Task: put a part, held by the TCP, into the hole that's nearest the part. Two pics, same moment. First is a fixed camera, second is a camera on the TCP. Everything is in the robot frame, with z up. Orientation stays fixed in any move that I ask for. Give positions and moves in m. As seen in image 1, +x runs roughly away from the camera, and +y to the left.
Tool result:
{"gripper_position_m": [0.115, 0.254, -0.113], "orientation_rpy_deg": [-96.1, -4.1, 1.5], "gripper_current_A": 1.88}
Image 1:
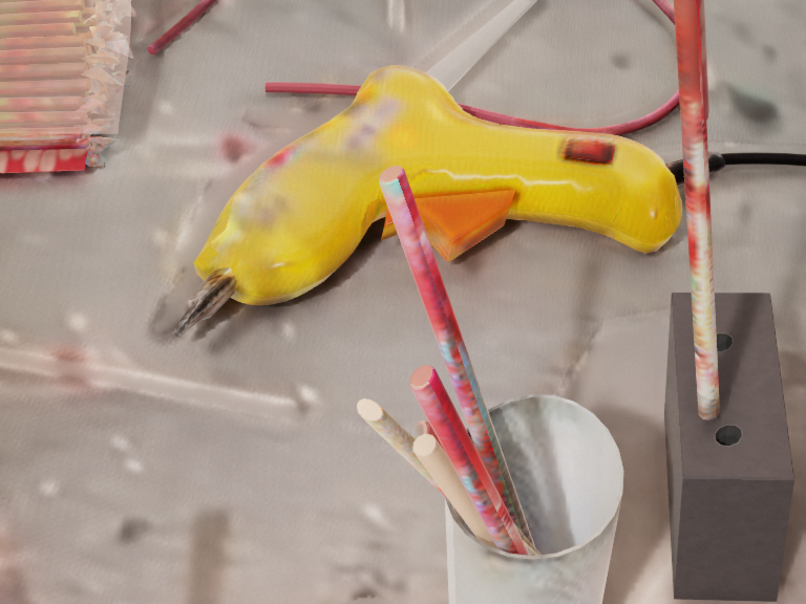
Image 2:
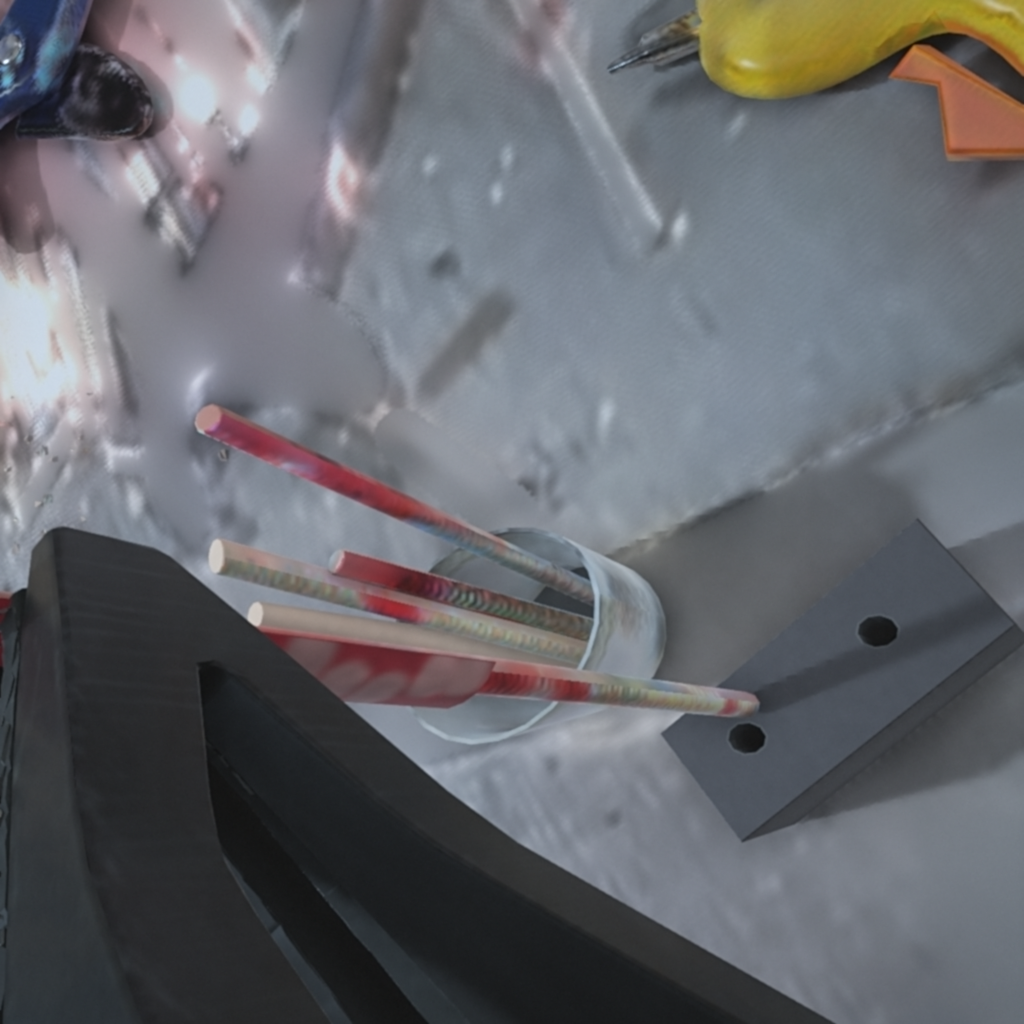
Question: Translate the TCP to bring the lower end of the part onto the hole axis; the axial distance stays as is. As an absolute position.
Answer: [0.111, 0.250, -0.113]
